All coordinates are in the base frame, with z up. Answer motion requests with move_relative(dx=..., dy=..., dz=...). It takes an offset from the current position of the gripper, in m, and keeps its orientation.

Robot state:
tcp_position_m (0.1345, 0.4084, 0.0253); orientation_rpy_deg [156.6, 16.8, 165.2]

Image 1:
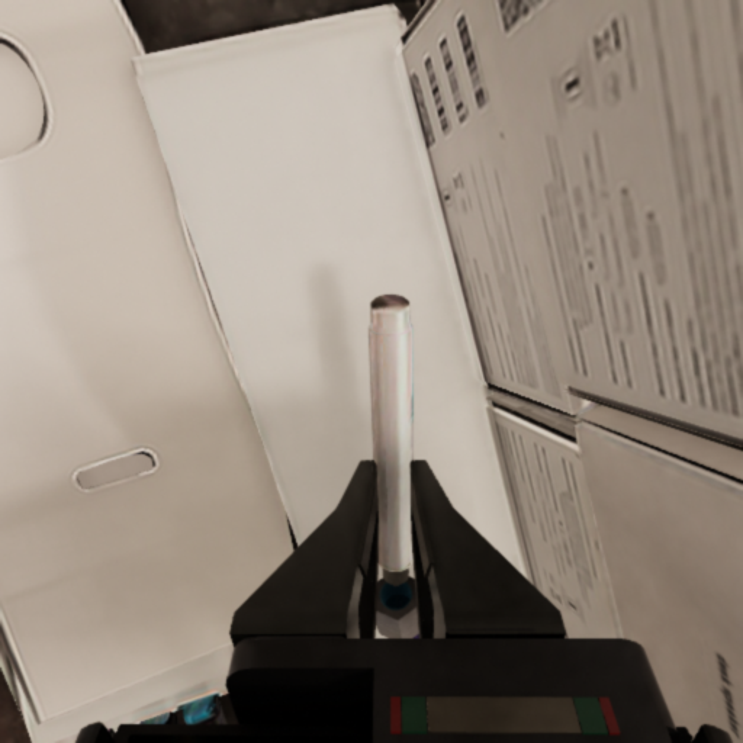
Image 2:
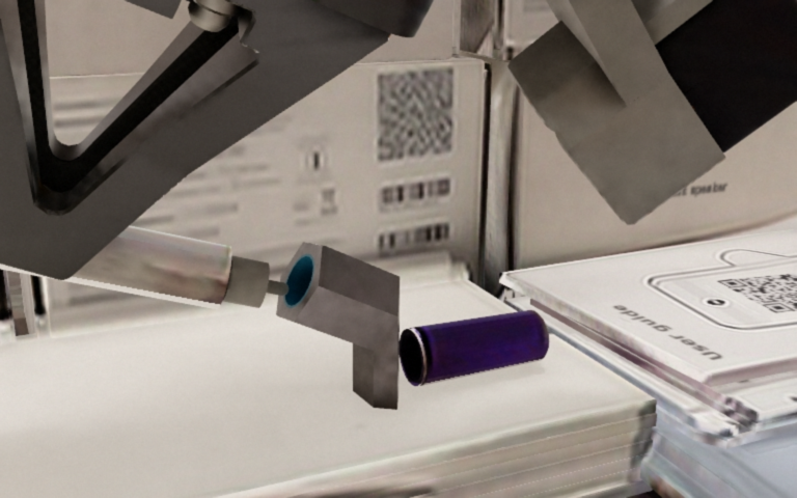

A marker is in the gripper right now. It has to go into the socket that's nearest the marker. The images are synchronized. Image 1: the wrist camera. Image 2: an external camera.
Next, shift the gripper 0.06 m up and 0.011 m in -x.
move_relative(dx=-0.0110, dy=0.0000, dz=0.0600)
